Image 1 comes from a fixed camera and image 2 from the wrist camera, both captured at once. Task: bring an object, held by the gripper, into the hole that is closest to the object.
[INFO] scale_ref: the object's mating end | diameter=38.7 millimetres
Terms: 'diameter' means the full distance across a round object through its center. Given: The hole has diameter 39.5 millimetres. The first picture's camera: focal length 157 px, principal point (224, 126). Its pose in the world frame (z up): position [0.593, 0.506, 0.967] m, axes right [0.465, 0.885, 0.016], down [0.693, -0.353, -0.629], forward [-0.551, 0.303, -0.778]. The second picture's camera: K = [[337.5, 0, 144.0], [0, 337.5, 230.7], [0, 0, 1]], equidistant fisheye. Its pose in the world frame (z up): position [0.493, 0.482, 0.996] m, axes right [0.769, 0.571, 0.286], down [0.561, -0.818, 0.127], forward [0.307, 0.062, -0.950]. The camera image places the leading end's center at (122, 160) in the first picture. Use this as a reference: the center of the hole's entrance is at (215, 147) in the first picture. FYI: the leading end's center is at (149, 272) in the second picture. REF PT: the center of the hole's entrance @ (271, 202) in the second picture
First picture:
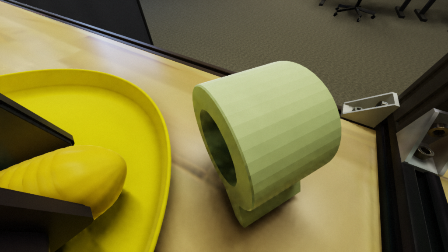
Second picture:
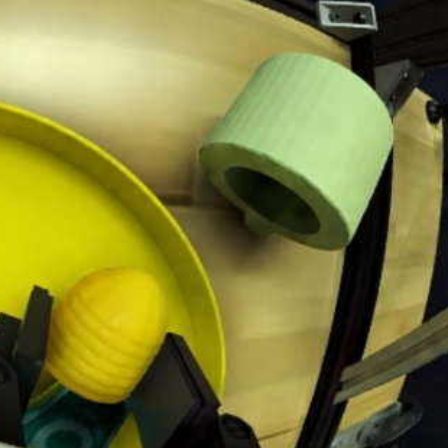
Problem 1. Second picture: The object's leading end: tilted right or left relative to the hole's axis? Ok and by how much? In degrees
2° right
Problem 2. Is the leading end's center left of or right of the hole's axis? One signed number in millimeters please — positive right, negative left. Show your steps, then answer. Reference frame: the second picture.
Leading end at (149, 272), hole at (271, 202)
Gap along the axis ≈ 43.8 mm
Pushed straight in, it lands at (221, 167)
Its miss has a component of 60.8 px left
Scale that way ≈ 2.87 px/mm
Offset = 60.8 / 2.87 = 21.2 mm
Final answer: -21.2
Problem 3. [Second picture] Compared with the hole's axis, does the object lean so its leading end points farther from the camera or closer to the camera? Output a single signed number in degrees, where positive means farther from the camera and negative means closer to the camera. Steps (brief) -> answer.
If it were straight, the object would be seen about 92° from end-on
It's seen about 101° from end-on
Its rear end leans 101 - 92 = 9° farther from the camera, so its leading end points closer to the camera
Final answer: -9
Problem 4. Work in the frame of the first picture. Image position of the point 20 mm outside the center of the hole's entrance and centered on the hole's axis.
(175, 165)
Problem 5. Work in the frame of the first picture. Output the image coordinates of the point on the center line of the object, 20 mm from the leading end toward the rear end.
(82, 181)
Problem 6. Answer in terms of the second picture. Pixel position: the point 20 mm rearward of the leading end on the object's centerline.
(115, 318)
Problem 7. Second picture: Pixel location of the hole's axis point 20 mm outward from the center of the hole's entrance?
(241, 250)
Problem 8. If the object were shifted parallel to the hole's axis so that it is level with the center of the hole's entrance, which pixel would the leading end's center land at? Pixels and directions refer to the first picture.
(201, 129)
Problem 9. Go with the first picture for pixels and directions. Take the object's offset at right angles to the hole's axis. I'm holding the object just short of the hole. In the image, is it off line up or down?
up
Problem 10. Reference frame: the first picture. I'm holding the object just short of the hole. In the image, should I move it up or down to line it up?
down
